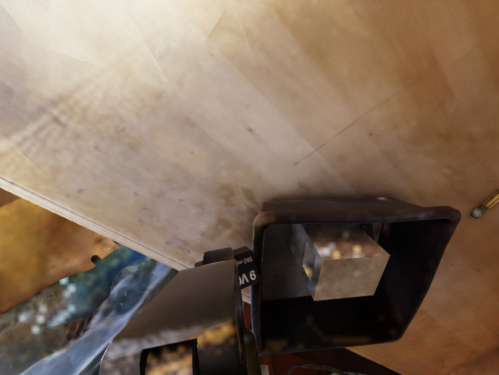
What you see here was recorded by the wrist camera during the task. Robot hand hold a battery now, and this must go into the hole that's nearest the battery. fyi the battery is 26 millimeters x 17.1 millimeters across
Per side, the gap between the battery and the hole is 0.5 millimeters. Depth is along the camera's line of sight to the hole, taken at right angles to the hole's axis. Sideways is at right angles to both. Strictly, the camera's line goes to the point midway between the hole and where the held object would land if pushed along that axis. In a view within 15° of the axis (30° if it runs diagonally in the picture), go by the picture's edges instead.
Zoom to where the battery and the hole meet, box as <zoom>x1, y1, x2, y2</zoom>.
<zoom>190, 190, 330, 330</zoom>
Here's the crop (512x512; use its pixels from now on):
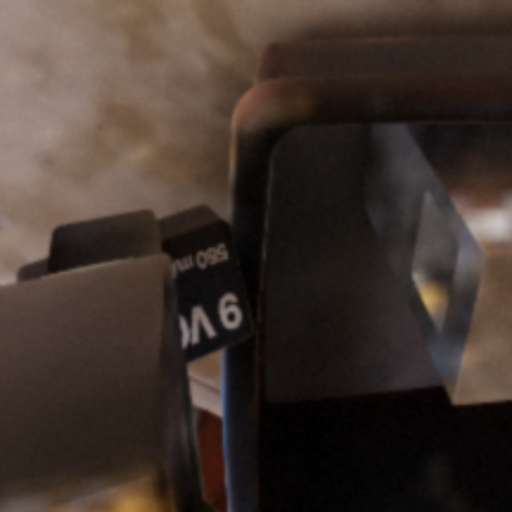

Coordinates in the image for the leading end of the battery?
(231, 265)

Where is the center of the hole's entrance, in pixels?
(433, 260)

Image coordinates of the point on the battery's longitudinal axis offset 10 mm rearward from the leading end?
(190, 281)

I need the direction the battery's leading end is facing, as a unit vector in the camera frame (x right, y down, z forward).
[0.93, -0.22, 0.31]

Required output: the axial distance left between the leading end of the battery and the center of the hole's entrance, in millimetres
46.1 mm

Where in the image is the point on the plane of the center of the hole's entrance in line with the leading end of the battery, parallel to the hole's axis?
(428, 251)

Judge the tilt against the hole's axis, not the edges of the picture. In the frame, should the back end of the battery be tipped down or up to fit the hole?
up

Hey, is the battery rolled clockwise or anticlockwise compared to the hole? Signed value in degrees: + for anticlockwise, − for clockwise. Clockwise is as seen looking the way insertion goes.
+24

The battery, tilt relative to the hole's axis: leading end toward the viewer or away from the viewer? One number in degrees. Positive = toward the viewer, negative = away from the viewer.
-7

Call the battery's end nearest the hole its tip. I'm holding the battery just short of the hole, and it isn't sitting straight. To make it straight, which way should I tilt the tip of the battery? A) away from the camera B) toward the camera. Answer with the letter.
B

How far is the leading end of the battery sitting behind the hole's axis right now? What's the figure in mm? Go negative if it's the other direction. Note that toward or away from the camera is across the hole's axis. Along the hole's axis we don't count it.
+1.8

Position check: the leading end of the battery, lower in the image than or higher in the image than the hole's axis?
higher

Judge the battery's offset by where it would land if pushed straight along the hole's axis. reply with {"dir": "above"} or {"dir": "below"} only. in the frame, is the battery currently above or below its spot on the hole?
{"dir": "above"}

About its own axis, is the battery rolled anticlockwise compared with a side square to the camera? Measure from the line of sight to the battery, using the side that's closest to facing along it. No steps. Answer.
no
